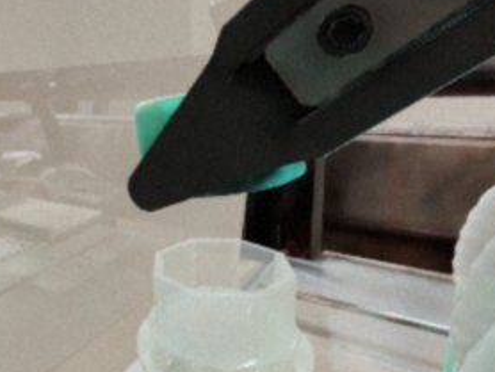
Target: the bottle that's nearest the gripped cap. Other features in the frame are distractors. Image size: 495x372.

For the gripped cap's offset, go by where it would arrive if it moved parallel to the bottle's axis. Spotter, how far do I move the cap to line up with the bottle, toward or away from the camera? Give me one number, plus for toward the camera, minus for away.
+12.2 mm
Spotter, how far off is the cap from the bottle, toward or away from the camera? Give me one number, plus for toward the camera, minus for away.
-12.2 mm
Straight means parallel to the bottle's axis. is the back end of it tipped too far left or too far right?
left
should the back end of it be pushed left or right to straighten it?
right
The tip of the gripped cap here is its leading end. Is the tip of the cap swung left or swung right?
It's swung right.
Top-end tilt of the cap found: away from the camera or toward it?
The top end is tilted 2° away from the camera.
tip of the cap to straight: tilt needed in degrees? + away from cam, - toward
+2°
